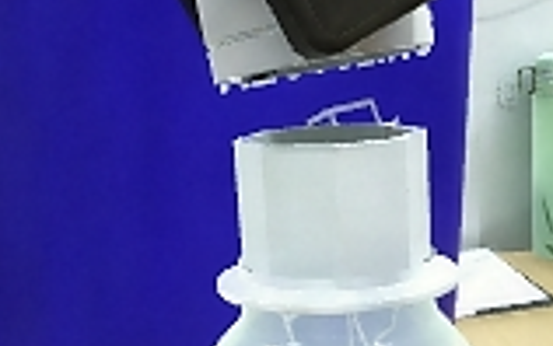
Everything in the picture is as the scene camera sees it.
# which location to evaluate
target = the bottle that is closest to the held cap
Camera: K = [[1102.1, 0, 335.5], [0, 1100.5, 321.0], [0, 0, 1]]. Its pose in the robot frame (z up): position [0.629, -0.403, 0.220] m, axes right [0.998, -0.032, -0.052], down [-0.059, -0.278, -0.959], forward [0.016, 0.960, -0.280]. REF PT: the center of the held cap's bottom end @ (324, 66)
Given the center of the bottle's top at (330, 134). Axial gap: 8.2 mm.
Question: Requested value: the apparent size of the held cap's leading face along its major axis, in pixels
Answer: 222 px

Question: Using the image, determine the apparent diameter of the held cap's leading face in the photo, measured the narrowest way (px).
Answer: 9 px

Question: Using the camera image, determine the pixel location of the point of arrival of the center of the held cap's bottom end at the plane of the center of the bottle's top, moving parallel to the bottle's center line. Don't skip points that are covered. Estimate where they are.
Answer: (327, 127)

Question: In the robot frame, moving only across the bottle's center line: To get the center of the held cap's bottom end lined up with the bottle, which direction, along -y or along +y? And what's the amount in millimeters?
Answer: Can't tell exactly from this view: probably between 12 mm -y and 4 mm +y. A closer look or another angle would help.

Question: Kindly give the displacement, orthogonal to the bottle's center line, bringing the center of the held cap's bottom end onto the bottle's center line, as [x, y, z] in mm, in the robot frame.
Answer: [0.2, -8.2, 0.0]

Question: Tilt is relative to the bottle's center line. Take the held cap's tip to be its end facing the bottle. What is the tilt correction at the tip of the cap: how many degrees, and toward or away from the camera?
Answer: 5° away from the camera

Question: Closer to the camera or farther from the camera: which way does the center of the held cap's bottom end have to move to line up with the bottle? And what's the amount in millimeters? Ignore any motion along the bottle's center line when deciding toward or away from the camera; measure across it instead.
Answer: Unclear from this view: somewhere between 16 mm closer and 1 mm farther. I'd look again from closer, or from another side.

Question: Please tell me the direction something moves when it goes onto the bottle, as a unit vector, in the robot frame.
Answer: [0.00, 0.00, -1.00]
